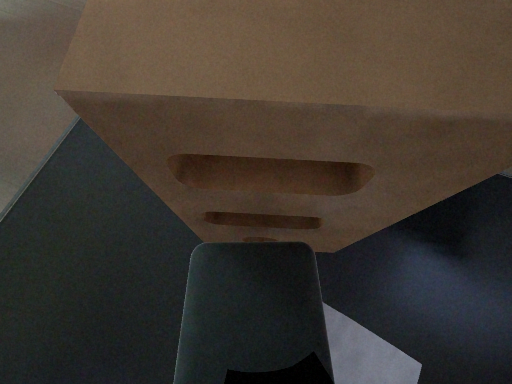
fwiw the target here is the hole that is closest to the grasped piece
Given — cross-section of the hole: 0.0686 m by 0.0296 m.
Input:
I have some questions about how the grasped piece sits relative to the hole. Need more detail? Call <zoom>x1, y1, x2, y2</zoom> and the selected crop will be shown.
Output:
<zoom>160, 154, 390, 384</zoom>
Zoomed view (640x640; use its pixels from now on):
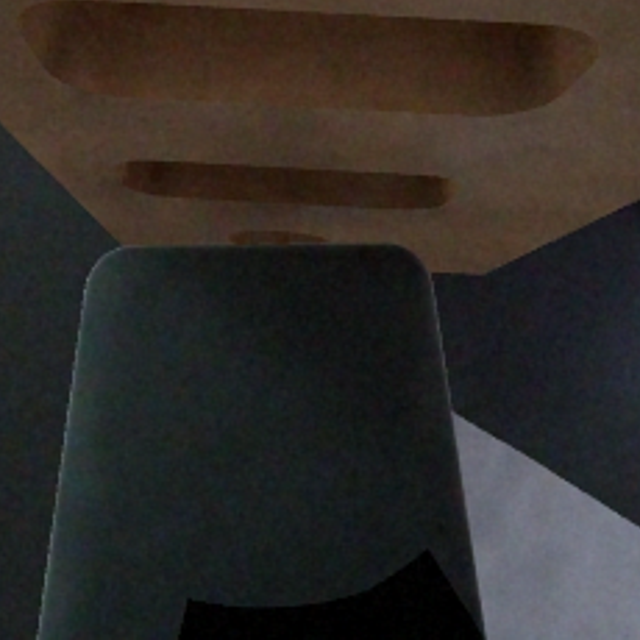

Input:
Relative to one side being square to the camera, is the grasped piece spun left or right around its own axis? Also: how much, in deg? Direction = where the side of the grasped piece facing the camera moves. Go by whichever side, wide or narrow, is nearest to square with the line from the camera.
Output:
0 degrees

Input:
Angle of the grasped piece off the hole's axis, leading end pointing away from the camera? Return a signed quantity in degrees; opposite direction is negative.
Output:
16

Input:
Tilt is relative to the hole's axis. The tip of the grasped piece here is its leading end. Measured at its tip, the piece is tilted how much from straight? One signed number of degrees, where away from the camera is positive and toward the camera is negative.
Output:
+16°

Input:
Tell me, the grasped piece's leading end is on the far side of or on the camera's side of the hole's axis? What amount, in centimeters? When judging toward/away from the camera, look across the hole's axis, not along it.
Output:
Hard to tell from this view: somewhere between 0.20 cm to the far side and 1.20 cm to the far side. I'd look again from closer, or from another side.

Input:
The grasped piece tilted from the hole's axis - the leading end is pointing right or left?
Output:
left
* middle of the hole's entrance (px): [286, 187]
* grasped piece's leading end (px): [259, 258]
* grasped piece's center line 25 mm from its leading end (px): [260, 383]
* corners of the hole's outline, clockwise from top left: [104, 157], [474, 177], [438, 211], [129, 194]
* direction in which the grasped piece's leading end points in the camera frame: [-0.01, -0.80, 0.59]
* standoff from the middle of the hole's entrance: 1.38 cm
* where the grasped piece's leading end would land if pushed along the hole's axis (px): [263, 193]
